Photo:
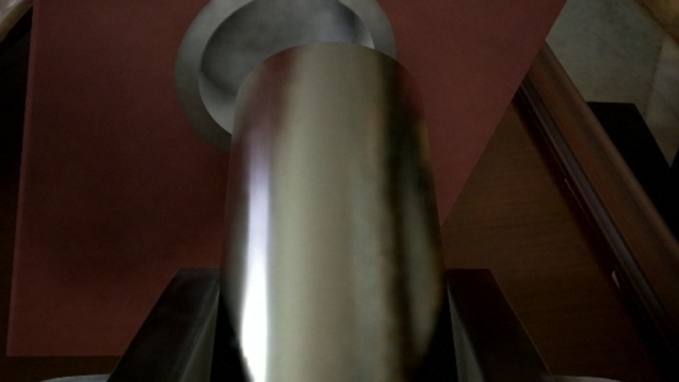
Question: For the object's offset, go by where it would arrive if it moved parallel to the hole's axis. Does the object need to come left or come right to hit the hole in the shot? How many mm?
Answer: Left, 4.1 mm
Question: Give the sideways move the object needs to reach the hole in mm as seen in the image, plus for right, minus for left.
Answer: -4.1 mm
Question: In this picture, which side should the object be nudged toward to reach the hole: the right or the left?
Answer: It should be nudged toward the left.
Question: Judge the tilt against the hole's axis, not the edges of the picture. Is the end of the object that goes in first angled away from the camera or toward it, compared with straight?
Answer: toward
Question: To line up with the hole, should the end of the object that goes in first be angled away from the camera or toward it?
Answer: away
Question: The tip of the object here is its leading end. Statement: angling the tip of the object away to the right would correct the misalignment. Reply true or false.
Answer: false
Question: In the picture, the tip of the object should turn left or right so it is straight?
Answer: left
